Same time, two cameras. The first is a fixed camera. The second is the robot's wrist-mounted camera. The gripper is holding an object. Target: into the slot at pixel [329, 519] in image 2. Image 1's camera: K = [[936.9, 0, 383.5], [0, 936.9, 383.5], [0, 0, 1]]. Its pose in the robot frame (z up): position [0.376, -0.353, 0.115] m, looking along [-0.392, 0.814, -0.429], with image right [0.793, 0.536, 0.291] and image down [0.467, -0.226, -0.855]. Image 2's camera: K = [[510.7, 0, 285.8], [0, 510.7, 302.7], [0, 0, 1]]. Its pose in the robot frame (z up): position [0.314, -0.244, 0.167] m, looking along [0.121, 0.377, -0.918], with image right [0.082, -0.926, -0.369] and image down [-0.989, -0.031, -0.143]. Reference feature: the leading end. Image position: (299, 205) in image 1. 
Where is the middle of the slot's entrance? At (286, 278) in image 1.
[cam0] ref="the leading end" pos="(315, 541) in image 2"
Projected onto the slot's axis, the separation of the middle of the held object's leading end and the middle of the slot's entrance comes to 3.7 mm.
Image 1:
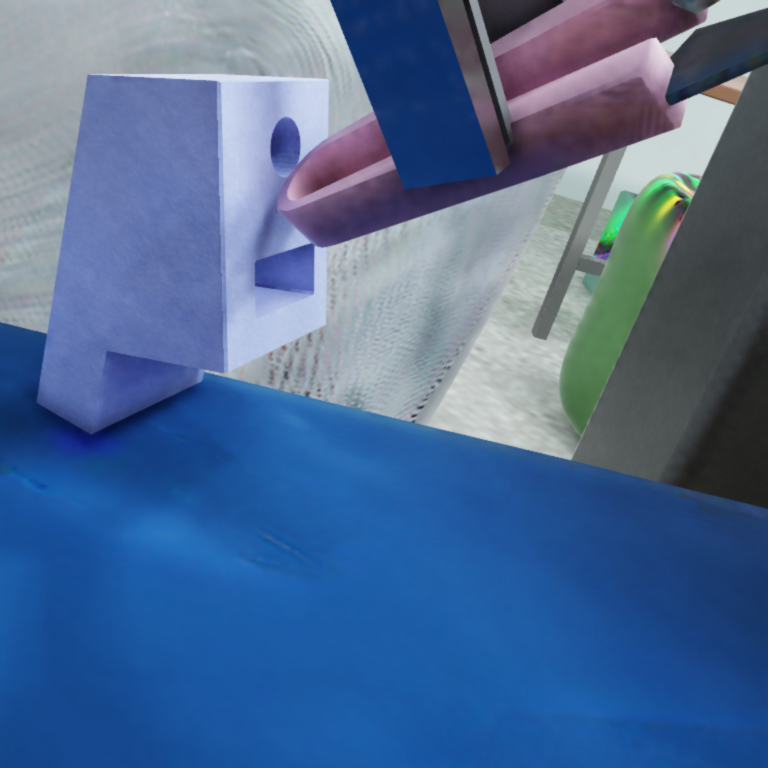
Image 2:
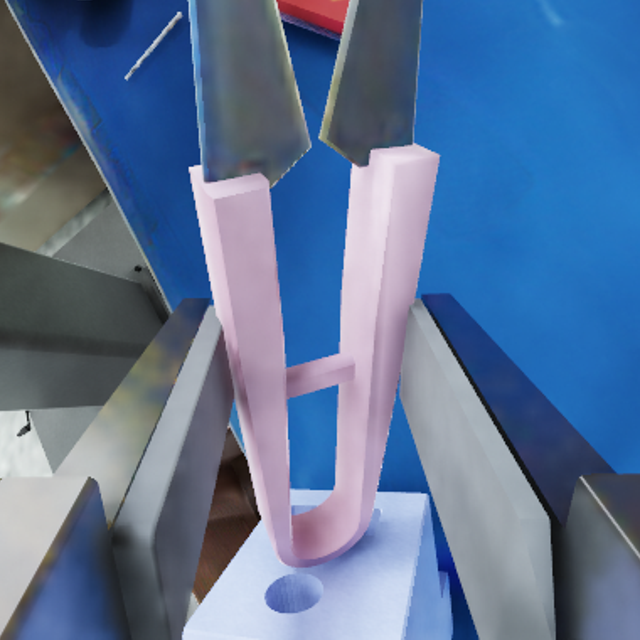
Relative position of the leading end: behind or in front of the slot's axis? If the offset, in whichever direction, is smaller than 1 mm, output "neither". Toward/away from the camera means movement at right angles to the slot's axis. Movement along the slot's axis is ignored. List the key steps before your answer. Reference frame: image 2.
Image 2: leading end at (315, 541), slot at (329, 519)
Image 1: leading end at (299, 205), slot at (286, 278)
Let g be the gap along the axis, d the offset away from image 2's camera, and s the offset to the right in image 2
s ≈ -3.8 mm
In image 2 it looks -3.7 mm out along the axis: 0.87 g + 0.49 d + 0.01 s = -3.7
In image 1 it looks -13.7 mm across the axis (down is positive): 0.81 d + 0.59 s = -13.7
Solving: g = 3.8 mm, d = -14.1 mm
=> in front
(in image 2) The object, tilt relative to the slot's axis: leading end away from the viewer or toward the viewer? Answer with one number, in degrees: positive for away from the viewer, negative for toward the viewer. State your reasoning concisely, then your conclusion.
If it were straight, the object would be seen about 59° from end-on
It's seen about 31° from end-on
Its rear end leans 59 - 31 = 28° toward the viewer, so its leading end points away from the viewer
=> 28
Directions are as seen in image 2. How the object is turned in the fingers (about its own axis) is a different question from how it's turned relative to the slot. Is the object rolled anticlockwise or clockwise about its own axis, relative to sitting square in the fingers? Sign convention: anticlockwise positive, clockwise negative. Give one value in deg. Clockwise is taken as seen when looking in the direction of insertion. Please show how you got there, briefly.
Across its leading end, its midline runs from (291, 550) to (337, 532)
Square in the fingers, that would run from (289, 541) to (340, 541)
So it's rolled about 22° anticlockwise
=> 22
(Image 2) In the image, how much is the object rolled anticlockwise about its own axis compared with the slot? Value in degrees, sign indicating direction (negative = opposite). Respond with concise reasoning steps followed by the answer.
Across its leading end, its midline runs from (291, 550) to (337, 532)
Matched to the slot, that would run from (290, 535) to (339, 548)
So it's rolled about 38° anticlockwise
=> 38
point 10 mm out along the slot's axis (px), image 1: (332, 285)
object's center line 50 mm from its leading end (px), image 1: (515, 105)
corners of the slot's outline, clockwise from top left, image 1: (254, 261), (314, 241), (314, 294), (255, 319)
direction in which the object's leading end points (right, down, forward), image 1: [-0.70, 0.16, 0.70]
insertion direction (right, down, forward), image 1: [-0.90, -0.17, 0.39]
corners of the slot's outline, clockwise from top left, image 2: (291, 504), (382, 508), (373, 535), (275, 529)
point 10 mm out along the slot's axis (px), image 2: (323, 477)
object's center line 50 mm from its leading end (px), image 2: (314, 343)
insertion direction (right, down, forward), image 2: [0.15, 0.98, 0.10]
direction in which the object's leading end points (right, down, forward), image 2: [0.03, 0.83, 0.56]
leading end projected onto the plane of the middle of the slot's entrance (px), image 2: (317, 559)
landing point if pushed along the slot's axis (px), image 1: (281, 203)
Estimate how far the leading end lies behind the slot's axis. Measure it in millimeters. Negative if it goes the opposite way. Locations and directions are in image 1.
-4.7
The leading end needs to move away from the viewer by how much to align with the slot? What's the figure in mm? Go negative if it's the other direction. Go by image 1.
4.7
